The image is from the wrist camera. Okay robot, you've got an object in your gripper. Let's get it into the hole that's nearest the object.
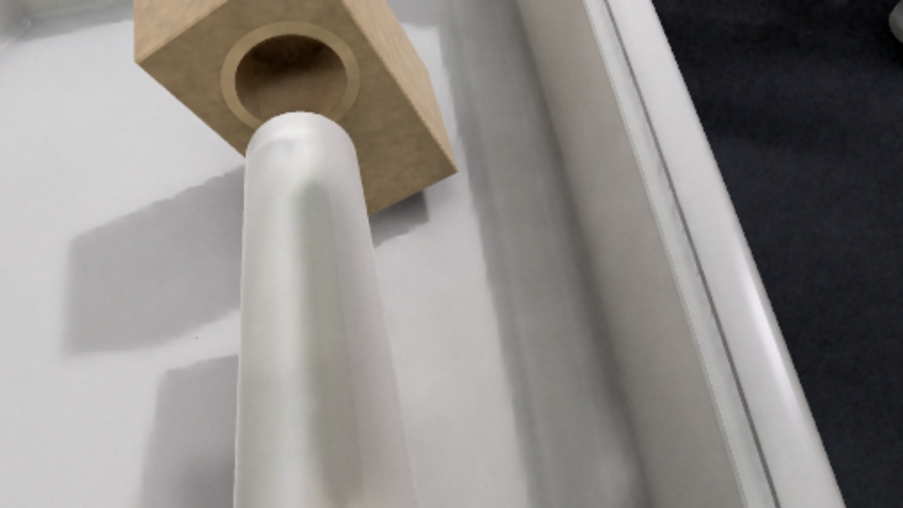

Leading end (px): (302, 163)
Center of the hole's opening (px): (291, 84)
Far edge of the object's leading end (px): (308, 208)
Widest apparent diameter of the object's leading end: 111 px
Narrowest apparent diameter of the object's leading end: 97 px
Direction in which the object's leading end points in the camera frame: [-0.13, -0.74, 0.66]
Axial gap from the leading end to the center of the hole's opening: 18.9 mm
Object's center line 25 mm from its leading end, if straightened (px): (315, 247)
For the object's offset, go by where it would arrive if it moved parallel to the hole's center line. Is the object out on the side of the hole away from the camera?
Yes
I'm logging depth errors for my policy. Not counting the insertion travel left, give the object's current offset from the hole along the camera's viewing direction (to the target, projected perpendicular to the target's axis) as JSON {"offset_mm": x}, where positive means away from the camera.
{"offset_mm": 6.8}
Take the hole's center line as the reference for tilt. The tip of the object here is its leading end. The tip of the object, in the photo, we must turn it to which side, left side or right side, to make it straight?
left
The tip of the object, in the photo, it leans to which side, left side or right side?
right
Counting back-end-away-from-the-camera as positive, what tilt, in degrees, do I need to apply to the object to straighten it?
15.0 degrees
